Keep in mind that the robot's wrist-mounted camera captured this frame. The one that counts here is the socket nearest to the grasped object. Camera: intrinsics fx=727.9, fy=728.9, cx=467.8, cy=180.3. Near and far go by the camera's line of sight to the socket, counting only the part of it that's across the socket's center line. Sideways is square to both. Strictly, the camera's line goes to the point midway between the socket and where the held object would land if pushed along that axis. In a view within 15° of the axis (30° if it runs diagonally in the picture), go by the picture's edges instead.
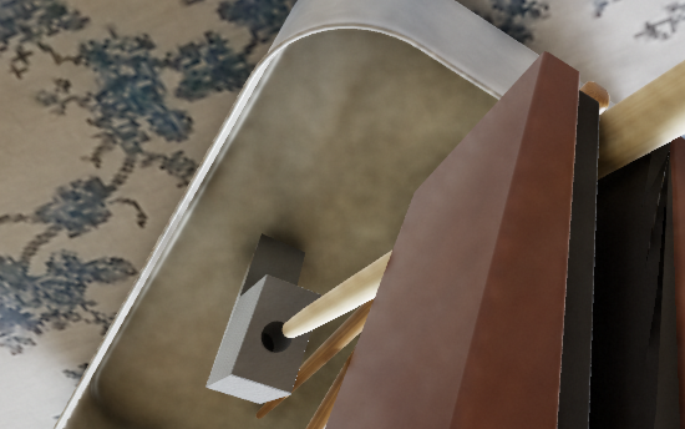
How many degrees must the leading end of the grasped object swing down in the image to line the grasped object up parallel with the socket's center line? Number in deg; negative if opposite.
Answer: -0.5
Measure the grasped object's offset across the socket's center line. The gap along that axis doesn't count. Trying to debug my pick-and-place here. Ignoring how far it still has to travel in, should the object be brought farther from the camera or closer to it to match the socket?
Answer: Farther
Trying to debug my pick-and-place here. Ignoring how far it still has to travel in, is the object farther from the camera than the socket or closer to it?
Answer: Closer
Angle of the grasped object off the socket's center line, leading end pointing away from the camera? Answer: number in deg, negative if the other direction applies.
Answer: 0.9
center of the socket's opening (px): (276, 336)
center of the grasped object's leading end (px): (289, 330)
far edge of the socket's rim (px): (290, 329)
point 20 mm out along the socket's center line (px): (300, 323)
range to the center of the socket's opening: 19.8 cm
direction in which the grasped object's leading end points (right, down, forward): [-0.47, 0.33, 0.82]
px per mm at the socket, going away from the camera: 3.9
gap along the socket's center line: 21 mm
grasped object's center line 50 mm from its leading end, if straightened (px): (371, 285)
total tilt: 1.0°
